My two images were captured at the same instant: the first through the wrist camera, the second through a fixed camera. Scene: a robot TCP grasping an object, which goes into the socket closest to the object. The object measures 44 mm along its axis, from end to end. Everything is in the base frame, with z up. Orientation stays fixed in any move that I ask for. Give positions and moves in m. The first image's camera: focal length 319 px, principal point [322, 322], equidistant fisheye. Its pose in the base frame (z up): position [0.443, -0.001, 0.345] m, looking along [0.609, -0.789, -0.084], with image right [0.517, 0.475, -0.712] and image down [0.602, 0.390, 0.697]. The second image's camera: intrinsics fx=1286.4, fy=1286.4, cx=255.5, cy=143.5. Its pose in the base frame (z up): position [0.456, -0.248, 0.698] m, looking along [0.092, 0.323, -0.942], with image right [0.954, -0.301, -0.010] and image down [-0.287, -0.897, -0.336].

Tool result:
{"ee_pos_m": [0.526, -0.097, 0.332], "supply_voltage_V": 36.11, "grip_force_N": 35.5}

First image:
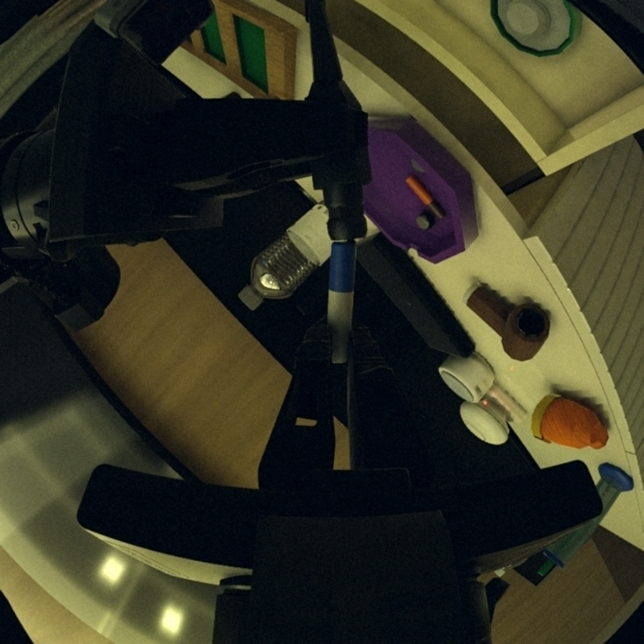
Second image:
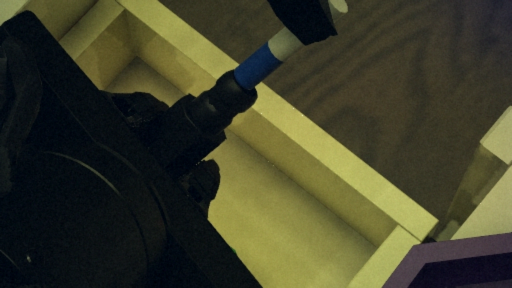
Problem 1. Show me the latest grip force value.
35.5 N
